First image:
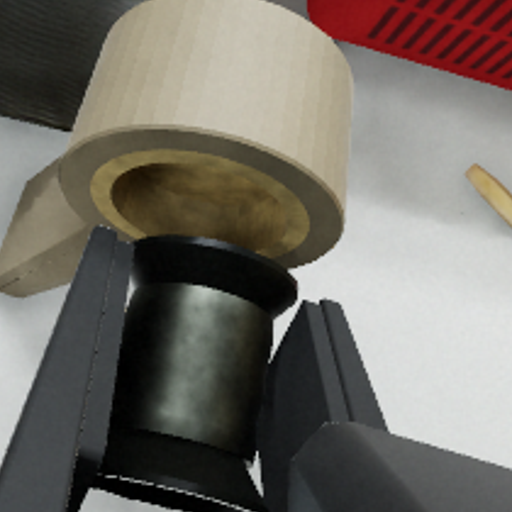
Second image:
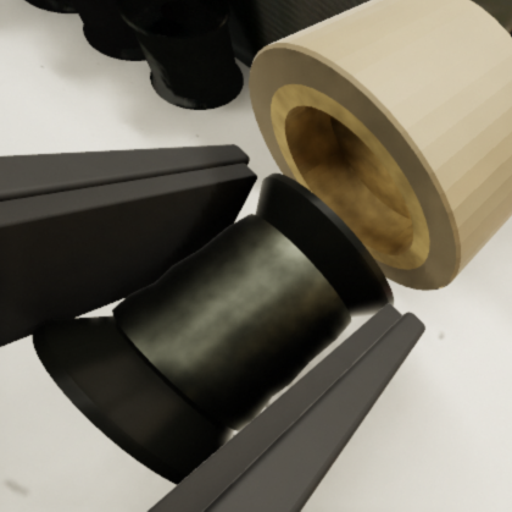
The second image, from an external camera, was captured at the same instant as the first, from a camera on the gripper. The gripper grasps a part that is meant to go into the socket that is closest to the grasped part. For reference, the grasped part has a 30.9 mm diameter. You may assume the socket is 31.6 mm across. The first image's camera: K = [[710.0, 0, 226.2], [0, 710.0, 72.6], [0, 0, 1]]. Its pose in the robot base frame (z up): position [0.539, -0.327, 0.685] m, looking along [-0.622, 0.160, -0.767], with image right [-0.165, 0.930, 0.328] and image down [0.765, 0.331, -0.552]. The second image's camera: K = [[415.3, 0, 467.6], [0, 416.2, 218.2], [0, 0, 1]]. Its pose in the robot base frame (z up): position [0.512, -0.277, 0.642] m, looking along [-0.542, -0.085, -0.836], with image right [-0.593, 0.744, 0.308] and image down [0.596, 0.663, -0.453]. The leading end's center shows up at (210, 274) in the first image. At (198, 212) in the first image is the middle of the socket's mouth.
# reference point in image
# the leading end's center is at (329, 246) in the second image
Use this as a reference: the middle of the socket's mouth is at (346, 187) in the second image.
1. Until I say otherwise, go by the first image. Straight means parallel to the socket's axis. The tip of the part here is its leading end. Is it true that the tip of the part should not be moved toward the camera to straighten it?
Yes
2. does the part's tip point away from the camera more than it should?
no
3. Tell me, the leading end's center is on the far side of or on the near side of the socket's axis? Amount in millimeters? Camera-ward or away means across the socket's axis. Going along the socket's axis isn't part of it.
5.2 mm to the far side
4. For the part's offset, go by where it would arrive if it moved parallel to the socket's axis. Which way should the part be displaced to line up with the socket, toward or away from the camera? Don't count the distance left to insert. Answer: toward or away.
toward
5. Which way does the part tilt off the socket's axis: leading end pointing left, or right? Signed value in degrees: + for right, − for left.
1.0
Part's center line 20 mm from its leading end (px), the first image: (184, 396)
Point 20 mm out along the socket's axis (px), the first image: (174, 324)
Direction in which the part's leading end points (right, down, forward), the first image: [0.19, -0.79, 0.59]
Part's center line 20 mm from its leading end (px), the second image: (227, 331)
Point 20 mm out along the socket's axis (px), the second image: (249, 259)
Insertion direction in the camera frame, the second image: [0.59, -0.60, 0.54]
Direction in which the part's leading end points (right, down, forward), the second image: [0.61, -0.61, 0.50]
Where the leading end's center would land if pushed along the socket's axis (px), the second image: (365, 217)
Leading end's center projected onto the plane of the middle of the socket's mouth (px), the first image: (218, 230)
